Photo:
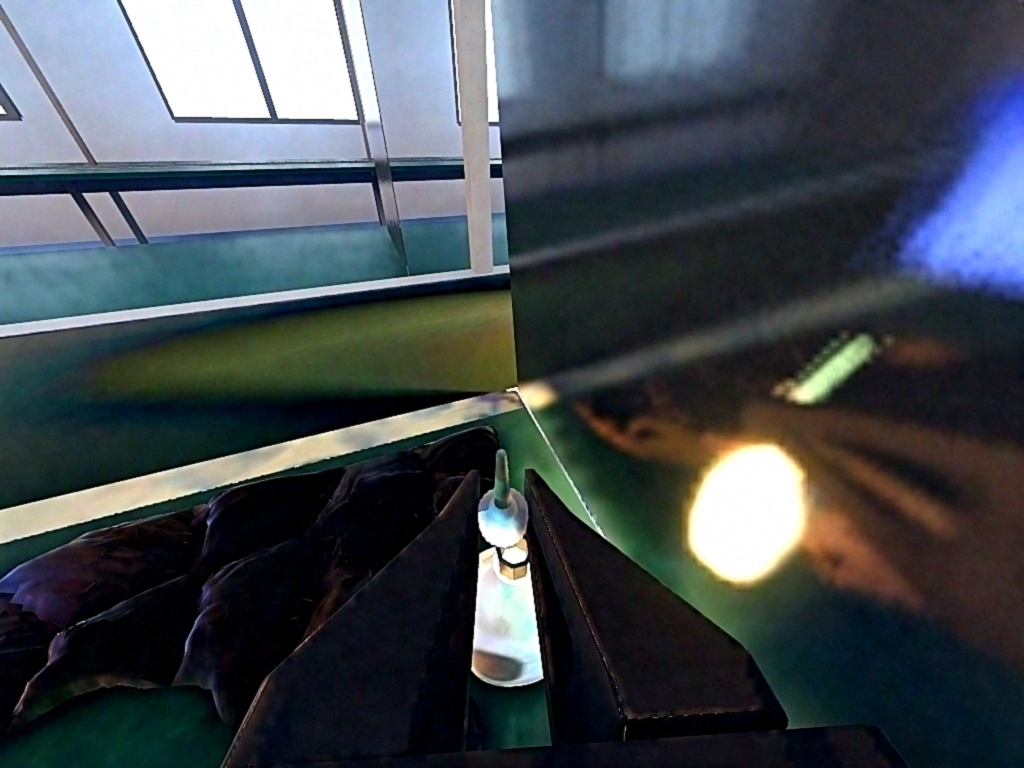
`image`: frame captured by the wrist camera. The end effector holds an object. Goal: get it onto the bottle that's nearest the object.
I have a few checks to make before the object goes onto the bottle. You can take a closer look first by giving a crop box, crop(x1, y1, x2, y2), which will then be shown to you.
crop(380, 380, 600, 600)
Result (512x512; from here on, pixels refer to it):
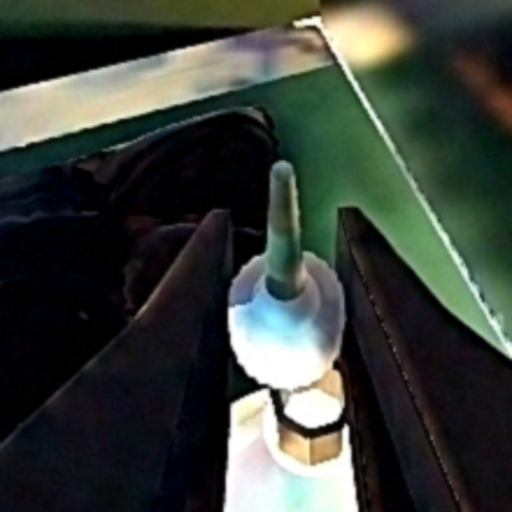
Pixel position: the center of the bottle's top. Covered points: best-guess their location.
(313, 393)
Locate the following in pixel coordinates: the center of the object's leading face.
(287, 329)
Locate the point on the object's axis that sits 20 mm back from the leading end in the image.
(285, 275)
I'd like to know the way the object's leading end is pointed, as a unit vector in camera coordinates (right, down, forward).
[-0.01, 0.64, 0.77]
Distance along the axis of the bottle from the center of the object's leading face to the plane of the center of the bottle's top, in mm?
4 mm
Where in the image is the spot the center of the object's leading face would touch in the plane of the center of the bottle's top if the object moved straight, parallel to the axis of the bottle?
(287, 344)
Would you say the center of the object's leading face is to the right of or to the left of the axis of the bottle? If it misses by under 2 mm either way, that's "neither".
left
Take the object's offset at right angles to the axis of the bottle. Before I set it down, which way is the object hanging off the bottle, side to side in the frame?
Left
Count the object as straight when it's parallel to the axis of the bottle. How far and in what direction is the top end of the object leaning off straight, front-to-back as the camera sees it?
14° toward the camera
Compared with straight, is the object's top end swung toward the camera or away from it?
The top end is swung toward the camera.
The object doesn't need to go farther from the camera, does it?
No, it doesn't.
